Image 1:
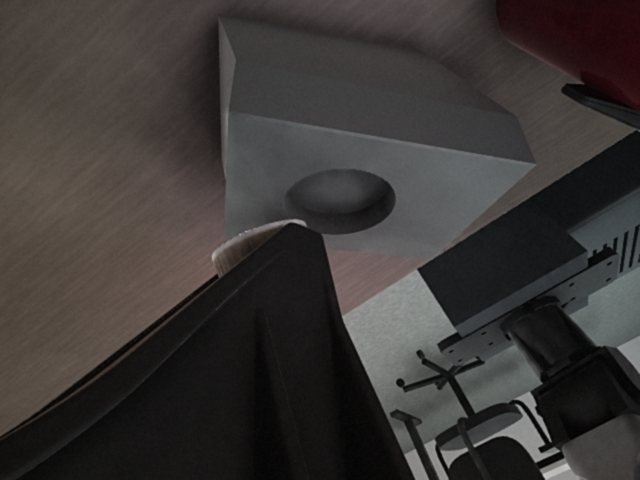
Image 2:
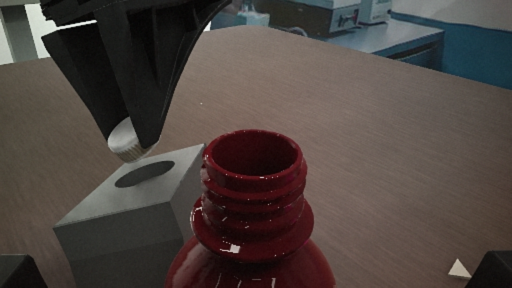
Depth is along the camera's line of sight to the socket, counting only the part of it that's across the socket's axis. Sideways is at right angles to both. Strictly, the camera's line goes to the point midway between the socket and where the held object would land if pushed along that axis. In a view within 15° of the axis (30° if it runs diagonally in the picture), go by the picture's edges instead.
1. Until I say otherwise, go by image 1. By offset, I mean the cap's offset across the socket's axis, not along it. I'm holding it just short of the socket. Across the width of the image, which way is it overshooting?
To the left.

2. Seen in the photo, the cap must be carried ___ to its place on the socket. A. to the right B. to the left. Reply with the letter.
A

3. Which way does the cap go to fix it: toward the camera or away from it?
Toward the camera, 3 mm.

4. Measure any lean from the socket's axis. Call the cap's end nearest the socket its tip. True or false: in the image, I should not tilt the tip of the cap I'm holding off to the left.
True

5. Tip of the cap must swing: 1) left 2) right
2

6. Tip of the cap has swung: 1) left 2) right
1

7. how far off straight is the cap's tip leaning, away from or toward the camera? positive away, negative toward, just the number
-17°
